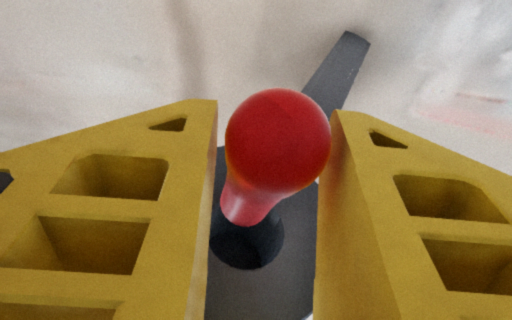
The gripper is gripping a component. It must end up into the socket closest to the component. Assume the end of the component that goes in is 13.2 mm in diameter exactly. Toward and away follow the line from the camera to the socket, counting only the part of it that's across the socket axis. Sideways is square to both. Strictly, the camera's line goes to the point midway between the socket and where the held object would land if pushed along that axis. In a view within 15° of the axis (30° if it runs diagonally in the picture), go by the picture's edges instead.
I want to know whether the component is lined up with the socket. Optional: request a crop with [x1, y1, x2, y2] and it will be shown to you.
[60, 10, 370, 320]
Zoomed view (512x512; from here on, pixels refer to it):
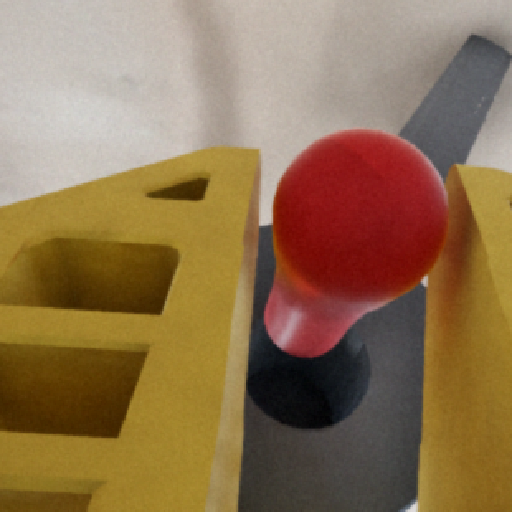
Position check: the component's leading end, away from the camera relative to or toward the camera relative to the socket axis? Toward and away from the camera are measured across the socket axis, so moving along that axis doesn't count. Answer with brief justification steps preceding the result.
Leading end at (304, 318), socket at (306, 364)
Gap along the axis ≈ 5.5 mm
Pushed straight in, it lands at (297, 335)
Its miss has a component of 22.1 px away from the camera
Scale that way ≈ 6.93 px/mm
Offset = 22.1 / 6.93 = 3.2 mm
Final answer: away
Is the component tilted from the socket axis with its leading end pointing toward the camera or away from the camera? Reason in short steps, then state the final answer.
If it were straight, the component would be seen about 26° from end-on
It's seen about 18° from end-on
Its rear end leans 26 - 18 = 8° toward the camera, so its leading end points away from the camera
Final answer: away
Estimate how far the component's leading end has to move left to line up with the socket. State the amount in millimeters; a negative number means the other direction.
-2.6
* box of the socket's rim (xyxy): [240, 304, 370, 429]
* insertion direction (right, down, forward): [-0.19, 0.49, 0.85]
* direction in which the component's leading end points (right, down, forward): [-0.17, 0.36, 0.92]
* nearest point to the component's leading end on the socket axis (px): (314, 348)
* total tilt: 9°
